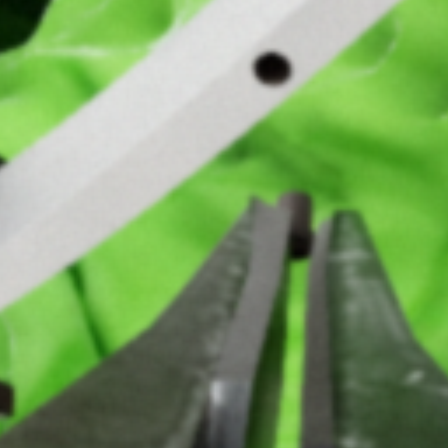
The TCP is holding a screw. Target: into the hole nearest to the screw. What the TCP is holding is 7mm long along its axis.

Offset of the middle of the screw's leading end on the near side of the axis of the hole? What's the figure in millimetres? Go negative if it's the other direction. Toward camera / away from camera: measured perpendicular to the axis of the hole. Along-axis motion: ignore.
-11.6

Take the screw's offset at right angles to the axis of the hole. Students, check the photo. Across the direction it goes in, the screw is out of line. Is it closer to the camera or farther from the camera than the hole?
Farther

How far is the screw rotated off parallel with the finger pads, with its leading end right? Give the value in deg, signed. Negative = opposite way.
-2.9

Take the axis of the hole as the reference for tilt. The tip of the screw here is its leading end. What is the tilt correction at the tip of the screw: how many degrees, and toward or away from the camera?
9.4° away from the camera

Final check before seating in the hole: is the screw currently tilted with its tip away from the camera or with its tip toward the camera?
It is tilted with its tip 9.4° toward the camera.

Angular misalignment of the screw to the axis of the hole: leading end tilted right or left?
Left

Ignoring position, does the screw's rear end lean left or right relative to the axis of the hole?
Right
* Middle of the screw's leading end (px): [294, 203]
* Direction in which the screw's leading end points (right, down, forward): [-0.02, -0.63, 0.77]
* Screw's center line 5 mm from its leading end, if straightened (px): [291, 229]
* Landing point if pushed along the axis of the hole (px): [300, 159]
